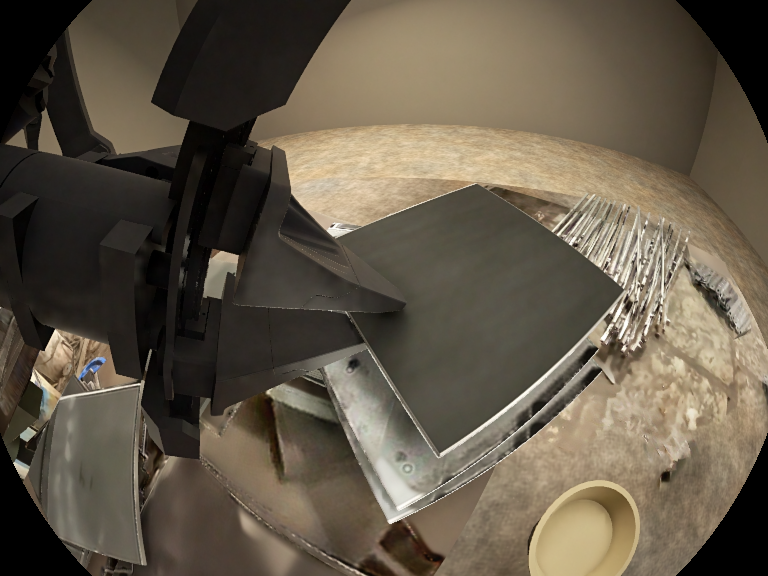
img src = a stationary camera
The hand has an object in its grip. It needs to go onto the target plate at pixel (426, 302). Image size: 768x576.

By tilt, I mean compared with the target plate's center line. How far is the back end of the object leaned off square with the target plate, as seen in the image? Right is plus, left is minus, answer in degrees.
-2°
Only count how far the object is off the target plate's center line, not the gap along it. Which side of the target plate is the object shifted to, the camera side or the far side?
The far side, 8.9 mm.
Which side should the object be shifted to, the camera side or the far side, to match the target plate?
The camera side, 8.9 mm.
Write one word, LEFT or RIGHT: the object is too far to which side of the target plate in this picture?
RIGHT
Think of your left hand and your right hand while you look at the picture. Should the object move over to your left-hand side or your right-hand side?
It should move over to the left-hand side.
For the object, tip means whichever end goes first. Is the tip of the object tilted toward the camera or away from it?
away
